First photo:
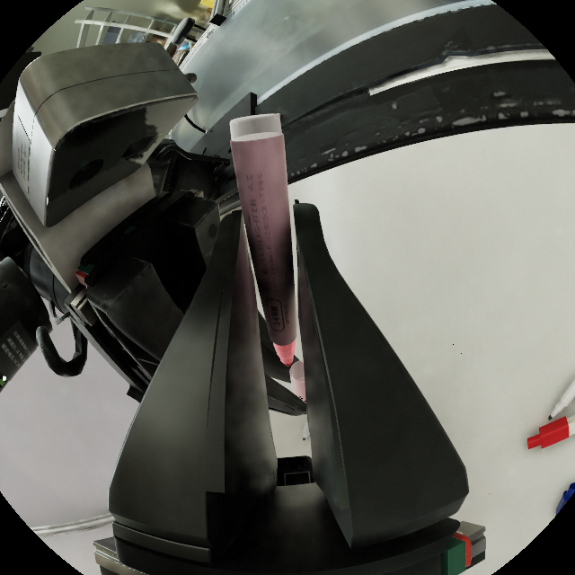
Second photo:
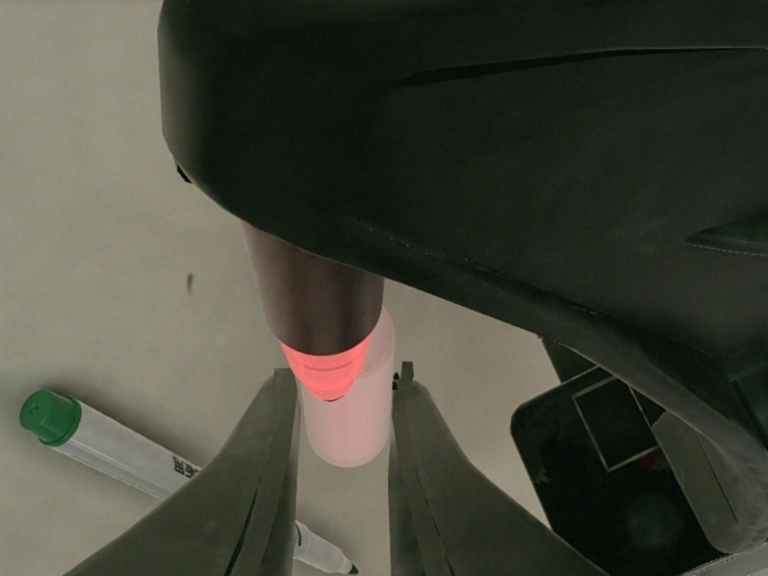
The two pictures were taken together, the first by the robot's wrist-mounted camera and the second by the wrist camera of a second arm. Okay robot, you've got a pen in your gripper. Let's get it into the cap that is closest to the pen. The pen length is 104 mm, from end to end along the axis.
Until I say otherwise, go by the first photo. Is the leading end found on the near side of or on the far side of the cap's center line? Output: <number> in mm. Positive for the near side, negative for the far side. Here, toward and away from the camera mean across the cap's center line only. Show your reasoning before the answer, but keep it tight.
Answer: The first photo: leading end at [287, 365], cap at [302, 371]
The second photo: leading end at [332, 393], cap at [344, 335]
Let g be the gap along the axis, d the offset away from the first photo's camera, and s the offset to the right in the first photo
s ≈ -7.0 mm
In the first photo it looks 3.5 mm out along the axis: 0.44 g + 0.89 d + 0.06 s = 3.5
In the second photo it looks -6.9 mm out along the axis: 0.38 g - 0.27 d + 0.89 s = -6.9
Solving: g = 1.0 mm, d = 3.9 mm
Final answer: -3.9
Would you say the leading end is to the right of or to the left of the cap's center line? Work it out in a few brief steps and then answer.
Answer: Leading end at [287, 365], cap at [302, 371]
Gap along the axis ≈ 0.9 mm
Pushed straight in, it lands at [287, 365]
Its miss has a component of 14.3 px left
Scale that way ≈ 2.04 px/mm
Offset = 14.3 / 2.04 = 7.0 mm
Final answer: left
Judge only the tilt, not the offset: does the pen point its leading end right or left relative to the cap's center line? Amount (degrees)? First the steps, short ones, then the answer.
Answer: Leading end at [287, 365]
50 mm back along its center line: [277, 294]
If it were straight, that would be at [276, 294]
The difference has a component of 0.6 px right
At about 3.0 px/mm, that's 0.6 / 3.0 = 0.2 mm
Its tail end leans asin(0.2 / 50) = 0° that way
Final answer: 0°
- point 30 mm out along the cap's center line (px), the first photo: [300, 337]
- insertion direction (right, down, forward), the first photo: [0.07, 0.72, 0.69]
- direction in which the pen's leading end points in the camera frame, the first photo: [0.07, 0.72, 0.69]
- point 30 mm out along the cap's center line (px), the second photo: [340, 214]
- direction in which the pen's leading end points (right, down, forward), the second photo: [-0.03, 0.43, 0.90]
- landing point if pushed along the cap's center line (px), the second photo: [332, 395]
